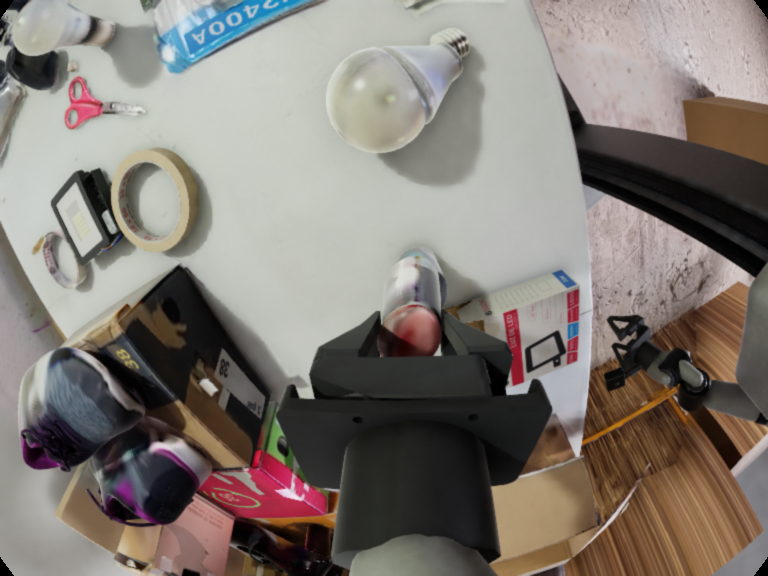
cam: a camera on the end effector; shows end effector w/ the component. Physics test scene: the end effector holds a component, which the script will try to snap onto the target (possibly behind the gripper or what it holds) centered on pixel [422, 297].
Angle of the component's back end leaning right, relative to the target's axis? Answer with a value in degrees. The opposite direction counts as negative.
-5.4

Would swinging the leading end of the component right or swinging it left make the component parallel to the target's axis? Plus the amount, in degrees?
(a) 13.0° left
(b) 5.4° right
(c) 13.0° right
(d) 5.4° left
d

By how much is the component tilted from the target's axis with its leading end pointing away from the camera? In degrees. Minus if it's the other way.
2.8

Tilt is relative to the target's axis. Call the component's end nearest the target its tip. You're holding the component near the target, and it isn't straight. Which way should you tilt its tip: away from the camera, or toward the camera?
toward

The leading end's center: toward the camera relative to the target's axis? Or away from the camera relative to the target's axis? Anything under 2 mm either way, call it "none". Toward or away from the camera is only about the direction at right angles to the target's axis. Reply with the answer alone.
toward

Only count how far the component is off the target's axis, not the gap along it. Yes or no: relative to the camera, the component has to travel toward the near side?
No
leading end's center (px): (411, 286)
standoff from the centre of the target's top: 3.0 mm
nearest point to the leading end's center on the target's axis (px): (423, 299)
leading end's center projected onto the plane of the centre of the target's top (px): (411, 284)
